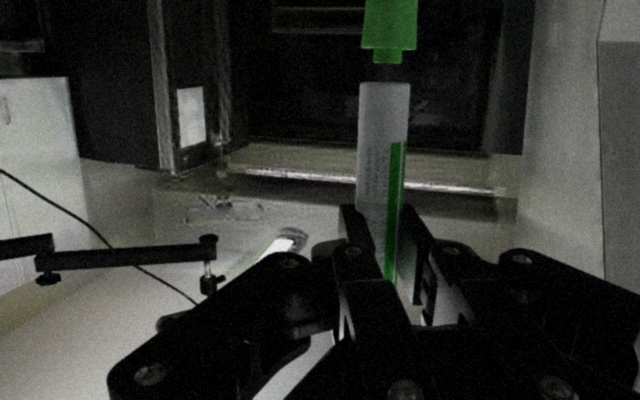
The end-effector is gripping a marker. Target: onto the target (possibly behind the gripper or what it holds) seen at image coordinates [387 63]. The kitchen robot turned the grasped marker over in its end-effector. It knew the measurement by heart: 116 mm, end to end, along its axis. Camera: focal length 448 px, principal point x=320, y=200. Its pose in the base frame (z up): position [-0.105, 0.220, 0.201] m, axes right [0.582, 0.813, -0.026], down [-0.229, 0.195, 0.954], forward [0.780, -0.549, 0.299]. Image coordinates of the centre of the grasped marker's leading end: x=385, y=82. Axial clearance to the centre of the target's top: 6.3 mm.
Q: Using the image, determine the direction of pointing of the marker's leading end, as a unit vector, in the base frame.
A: [0.00, -0.02, -1.00]
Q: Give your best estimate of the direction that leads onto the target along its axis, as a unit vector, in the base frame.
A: [0.00, 0.00, -1.00]
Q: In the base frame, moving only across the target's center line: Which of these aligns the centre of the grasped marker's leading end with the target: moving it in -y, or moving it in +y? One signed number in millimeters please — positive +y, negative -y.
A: -1.8
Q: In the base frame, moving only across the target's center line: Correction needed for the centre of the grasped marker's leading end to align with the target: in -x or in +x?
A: +x
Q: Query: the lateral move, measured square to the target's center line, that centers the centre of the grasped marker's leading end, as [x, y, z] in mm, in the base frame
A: [4.1, -1.8, 0.0]
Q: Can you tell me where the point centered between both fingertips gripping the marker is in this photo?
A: x=374, y=227
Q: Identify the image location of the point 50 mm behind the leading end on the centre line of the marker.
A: x=377, y=222
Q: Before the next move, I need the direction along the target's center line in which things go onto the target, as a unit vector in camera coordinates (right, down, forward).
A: [0.03, -0.95, -0.30]
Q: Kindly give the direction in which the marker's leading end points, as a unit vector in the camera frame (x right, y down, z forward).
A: [0.01, -0.96, -0.29]
